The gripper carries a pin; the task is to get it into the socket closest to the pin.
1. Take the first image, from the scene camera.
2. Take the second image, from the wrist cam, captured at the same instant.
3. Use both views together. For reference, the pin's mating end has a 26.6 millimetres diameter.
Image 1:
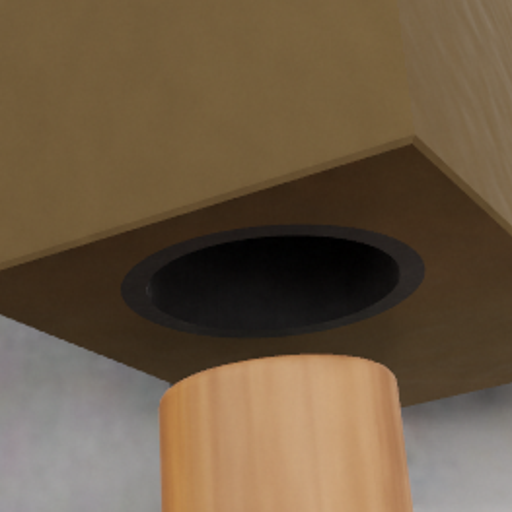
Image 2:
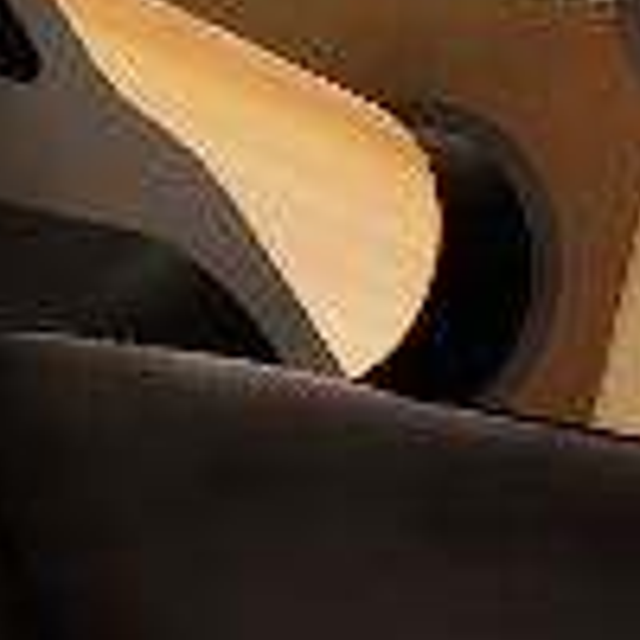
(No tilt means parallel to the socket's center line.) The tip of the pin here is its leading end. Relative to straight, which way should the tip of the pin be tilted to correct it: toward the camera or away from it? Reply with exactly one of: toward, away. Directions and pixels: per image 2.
away
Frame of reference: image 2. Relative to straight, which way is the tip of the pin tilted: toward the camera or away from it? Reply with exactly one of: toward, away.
toward
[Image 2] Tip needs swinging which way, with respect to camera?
Away from the camera.
